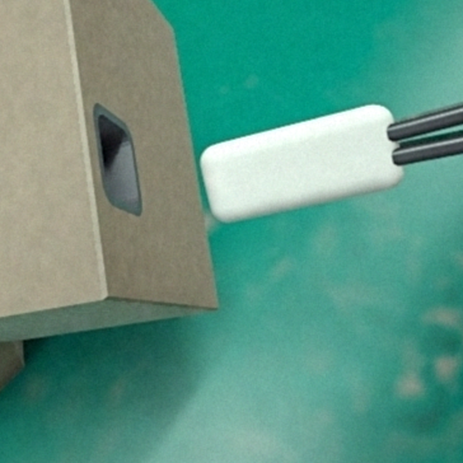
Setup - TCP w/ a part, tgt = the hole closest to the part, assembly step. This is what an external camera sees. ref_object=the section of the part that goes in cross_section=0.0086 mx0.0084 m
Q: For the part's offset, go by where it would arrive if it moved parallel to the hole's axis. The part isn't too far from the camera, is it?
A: No, it isn't.
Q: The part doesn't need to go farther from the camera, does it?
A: Yes, it does.
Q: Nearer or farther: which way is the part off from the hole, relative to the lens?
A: Nearer
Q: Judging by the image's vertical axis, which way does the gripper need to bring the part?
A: Up
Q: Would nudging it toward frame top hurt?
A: No
